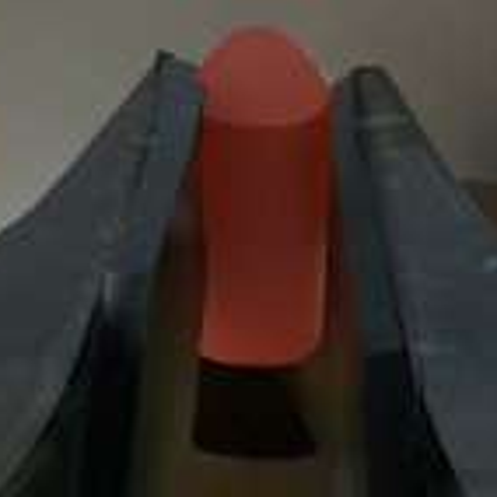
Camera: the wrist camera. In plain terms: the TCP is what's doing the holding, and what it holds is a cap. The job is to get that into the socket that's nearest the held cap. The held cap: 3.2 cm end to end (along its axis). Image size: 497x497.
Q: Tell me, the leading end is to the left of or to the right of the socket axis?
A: Left
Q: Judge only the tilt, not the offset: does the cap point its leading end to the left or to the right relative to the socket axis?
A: Right
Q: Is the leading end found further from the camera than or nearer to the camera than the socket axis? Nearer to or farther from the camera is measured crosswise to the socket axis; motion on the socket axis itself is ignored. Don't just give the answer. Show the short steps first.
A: Leading end at (253, 314), socket at (254, 374)
Gap along the axis ≈ 6.3 mm
Pushed straight in, it lands at (247, 341)
Its miss has a component of 30.4 px further from the camera
Scale that way ≈ 9.96 px/mm
Offset = 30.4 / 9.96 = 3.1 mm
Answer: Further
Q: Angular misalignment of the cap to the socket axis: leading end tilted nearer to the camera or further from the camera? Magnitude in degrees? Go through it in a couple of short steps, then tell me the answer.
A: Leading end at (253, 314)
30 mm back along its center line: (258, 97)
If it were straight, that would be at (290, 157)
The difference has a component of 54.1 px further from the camera
At about 10.6 px/mm, that's 54.1 / 10.6 = 5.1 mm
Its rear end leans asin(5.1 / 30) = 10° that way, so its leading end points nearer to the camera
Answer: Nearer, 10°
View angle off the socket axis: 23°
